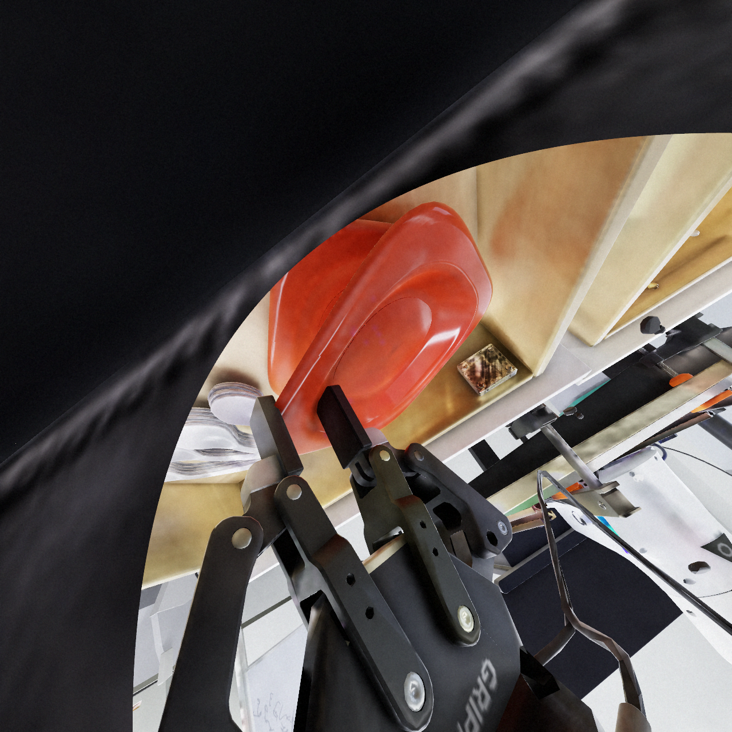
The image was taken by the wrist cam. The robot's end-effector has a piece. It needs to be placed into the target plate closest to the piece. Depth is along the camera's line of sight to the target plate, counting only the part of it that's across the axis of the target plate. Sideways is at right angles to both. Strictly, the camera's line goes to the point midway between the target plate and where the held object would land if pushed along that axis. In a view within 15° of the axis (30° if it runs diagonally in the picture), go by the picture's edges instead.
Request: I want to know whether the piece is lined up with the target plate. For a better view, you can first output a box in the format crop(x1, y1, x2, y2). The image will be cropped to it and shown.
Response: crop(180, 110, 540, 470)
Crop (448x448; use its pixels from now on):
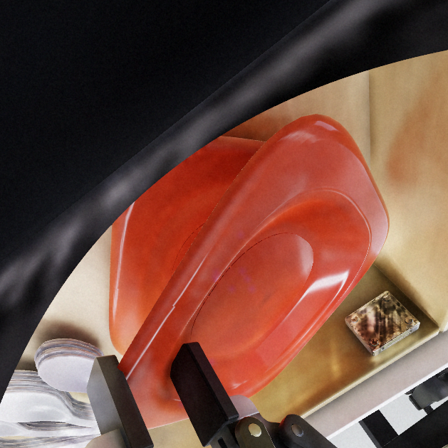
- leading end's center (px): (255, 300)
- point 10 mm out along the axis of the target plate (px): (247, 288)
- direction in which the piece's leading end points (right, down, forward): [-0.61, -0.64, 0.46]
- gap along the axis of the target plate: 34.6 mm
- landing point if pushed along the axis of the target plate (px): (227, 259)
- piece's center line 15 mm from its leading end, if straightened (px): (269, 321)
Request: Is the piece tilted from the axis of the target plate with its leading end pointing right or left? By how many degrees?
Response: left, 11°
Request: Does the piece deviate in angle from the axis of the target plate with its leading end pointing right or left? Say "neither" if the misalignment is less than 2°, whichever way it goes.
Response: left
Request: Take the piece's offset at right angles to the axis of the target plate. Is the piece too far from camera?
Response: No
